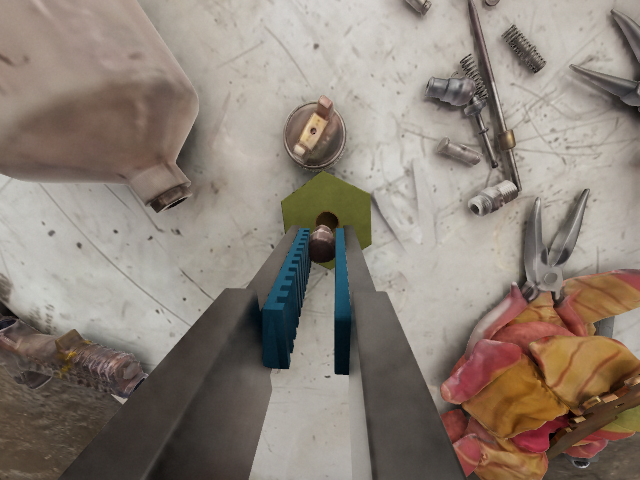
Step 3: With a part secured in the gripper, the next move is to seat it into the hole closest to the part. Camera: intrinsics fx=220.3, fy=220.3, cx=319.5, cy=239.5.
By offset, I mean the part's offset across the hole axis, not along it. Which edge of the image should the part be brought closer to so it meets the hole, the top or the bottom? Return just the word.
bottom
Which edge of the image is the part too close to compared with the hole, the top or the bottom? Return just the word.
top
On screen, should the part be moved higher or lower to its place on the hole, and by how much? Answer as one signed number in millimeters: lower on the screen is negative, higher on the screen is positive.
-2 mm
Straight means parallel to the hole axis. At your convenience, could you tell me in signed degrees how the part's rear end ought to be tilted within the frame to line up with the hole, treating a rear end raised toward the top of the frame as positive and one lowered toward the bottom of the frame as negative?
+18°
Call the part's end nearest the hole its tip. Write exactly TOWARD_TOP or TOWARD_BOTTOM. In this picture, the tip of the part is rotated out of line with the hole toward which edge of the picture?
TOWARD_TOP
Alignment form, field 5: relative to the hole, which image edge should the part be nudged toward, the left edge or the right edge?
Right edge
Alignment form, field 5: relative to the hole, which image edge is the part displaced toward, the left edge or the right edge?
Left edge
